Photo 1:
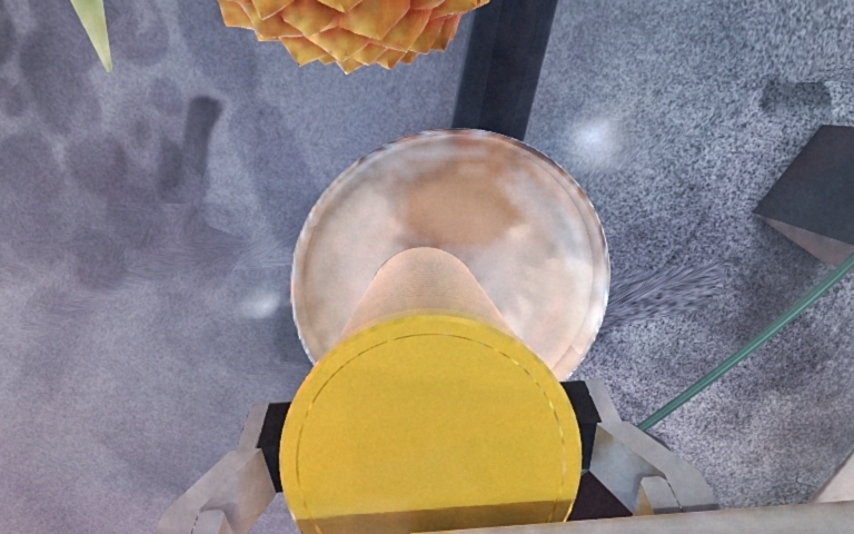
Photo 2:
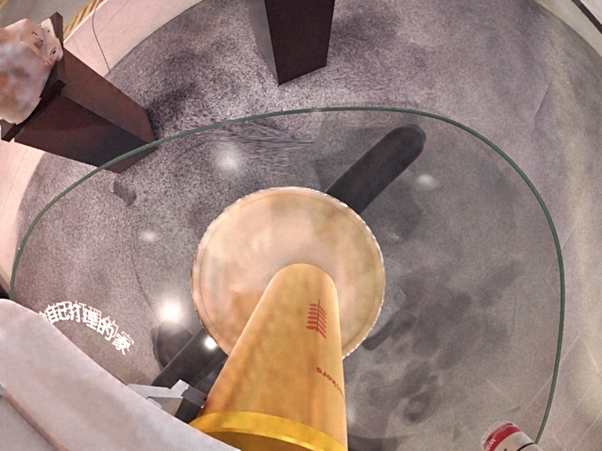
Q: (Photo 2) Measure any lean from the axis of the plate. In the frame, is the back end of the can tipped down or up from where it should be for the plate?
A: down

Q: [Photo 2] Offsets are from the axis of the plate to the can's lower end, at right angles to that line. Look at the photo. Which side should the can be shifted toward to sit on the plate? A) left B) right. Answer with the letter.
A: A

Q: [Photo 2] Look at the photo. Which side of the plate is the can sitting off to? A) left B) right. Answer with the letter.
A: B

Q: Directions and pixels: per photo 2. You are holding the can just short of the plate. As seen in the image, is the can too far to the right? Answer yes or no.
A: Yes

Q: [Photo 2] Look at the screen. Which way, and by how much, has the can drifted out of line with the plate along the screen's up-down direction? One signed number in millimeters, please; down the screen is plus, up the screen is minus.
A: +7 mm

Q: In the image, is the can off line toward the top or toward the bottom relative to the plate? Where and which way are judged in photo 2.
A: Toward the bottom

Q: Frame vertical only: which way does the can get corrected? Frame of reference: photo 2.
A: Toward the top

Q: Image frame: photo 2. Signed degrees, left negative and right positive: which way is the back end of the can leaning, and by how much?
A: -4°

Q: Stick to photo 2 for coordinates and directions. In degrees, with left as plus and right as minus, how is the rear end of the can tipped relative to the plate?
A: +4°
